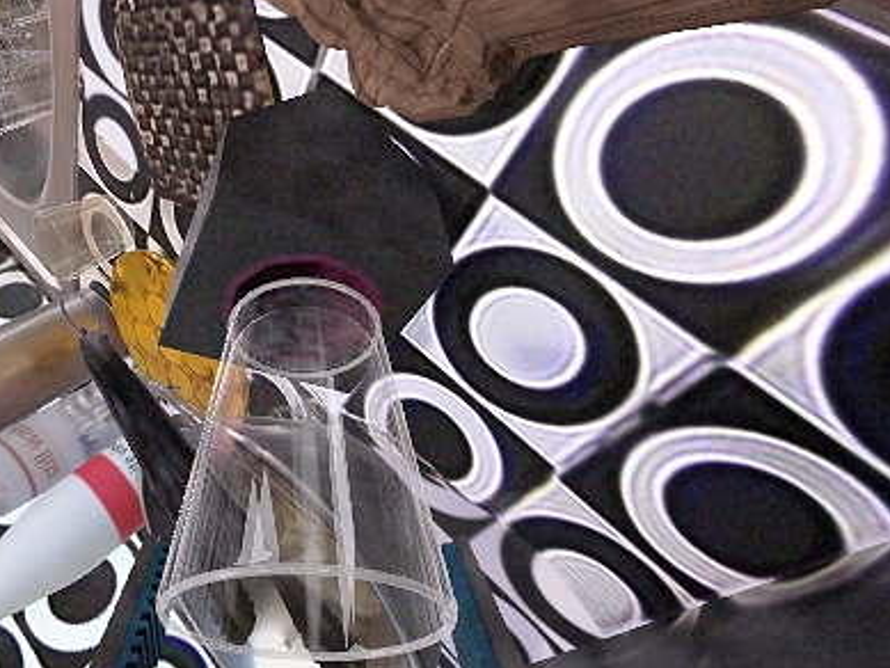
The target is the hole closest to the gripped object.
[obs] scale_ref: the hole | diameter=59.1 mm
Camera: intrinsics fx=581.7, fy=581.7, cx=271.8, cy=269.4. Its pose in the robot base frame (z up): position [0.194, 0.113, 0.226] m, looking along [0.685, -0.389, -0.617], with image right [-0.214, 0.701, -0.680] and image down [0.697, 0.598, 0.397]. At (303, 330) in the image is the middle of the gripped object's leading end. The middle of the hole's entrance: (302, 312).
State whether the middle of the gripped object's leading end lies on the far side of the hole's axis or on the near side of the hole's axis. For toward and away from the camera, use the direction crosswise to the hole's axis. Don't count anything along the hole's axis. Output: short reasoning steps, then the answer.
Leading end at (303, 330), hole at (302, 312)
Gap along the axis ≈ 31.9 mm
Pushed straight in, it lands at (304, 265)
Its miss has a component of 47.0 px to the near side
Scale that way ≈ 1.75 px/mm
Offset = 47.0 / 1.75 = 26.9 mm
Answer: Near side

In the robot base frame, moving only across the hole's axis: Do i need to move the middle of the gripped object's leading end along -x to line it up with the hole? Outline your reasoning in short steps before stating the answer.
Move right ≈ -0.6 mm, along [-0.25, 0.72, -0.65]
Move to the far side ≈ 26.8 mm, along [0.97, 0.19, -0.17]
x: -0.6 × -0.25 + 26.8 × 0.97 = 26.1 mm
Answer: No

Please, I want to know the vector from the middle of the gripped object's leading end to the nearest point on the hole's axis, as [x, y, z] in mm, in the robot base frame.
[26.1, 4.6, -4.1]

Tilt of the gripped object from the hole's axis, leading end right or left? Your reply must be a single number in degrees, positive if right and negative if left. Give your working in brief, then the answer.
Leading end at (303, 330)
50 mm back along its center line: (304, 468)
If it were straight, that would be at (303, 467)
The difference has a component of 0.6 px right
At about 3.58 px/mm, that's 0.6 / 3.58 = 0.2 mm
Its tail end leans asin(0.2 / 50) = 0° that way
Answer: 0

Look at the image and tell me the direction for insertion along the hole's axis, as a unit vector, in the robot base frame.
[0.00, -0.67, -0.75]
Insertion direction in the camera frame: [0.04, -0.69, 0.72]
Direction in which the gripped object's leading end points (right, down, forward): [0.04, -0.70, 0.71]
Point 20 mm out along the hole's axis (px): (302, 351)
